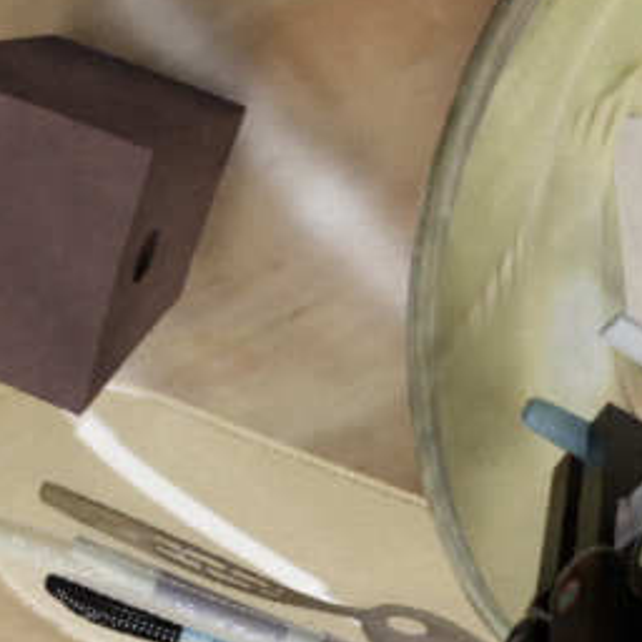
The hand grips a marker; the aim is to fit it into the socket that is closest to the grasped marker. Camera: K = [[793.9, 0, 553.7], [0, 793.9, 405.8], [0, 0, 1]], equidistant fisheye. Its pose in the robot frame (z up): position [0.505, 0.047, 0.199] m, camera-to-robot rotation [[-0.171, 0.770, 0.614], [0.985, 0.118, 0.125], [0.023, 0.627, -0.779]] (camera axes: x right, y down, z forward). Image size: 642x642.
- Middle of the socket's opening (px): (146, 255)
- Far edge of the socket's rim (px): (152, 258)
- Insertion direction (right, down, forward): [-0.88, -0.36, -0.31]
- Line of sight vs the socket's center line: 77°
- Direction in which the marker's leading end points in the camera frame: [-0.86, -0.47, -0.20]
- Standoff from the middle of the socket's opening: 72.8 mm
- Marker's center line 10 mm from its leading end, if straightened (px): (573, 427)
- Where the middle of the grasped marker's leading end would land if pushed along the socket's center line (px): (142, 254)

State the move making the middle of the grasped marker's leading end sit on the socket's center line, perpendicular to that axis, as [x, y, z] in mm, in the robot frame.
[1.7, -0.6, -2.4]

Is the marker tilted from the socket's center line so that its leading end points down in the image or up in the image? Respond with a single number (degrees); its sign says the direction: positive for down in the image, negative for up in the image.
-7

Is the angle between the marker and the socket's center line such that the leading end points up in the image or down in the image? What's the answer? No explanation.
Up

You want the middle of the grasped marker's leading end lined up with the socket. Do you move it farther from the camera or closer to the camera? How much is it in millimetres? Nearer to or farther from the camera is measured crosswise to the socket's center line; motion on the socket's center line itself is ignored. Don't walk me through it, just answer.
Farther, 3.0 mm

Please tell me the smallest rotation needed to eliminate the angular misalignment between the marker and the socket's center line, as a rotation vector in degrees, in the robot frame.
[-9, 3, 2]

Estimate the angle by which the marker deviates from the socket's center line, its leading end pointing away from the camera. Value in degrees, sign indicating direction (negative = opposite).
+6

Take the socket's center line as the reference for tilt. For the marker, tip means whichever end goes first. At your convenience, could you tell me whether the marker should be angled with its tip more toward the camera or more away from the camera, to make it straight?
Toward

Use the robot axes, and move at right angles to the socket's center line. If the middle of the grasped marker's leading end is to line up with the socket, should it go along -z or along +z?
-z
